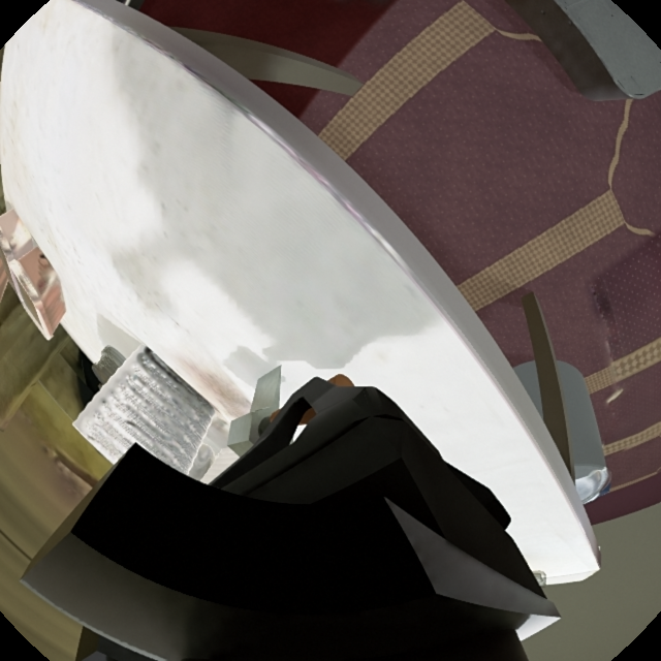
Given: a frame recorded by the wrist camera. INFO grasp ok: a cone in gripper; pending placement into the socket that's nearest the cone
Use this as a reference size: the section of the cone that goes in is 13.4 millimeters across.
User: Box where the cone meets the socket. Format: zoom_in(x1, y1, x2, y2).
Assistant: zoom_in(230, 370, 340, 480)
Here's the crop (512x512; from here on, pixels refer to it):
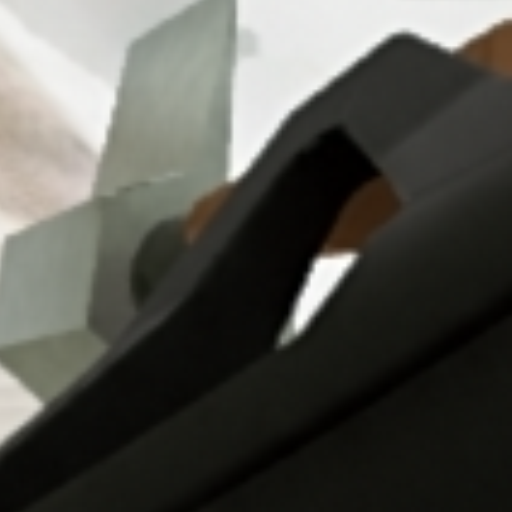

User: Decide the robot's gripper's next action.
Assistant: Tilt the cone's rear end 15.4° to the near side, pivoting on its leading end. Shift the cone 4.5 mm toward the bottom of the picture. Then slide it straight in.
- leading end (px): (208, 237)
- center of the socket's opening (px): (199, 287)
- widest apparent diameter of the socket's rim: 152 px
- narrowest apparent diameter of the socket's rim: 131 px
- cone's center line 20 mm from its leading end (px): (364, 183)
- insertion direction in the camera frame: [-0.63, 0.40, 0.67]
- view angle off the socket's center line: 29.8°
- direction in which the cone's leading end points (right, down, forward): [-0.79, 0.41, 0.45]
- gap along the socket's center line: 5.1 mm
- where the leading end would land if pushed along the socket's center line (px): (184, 245)
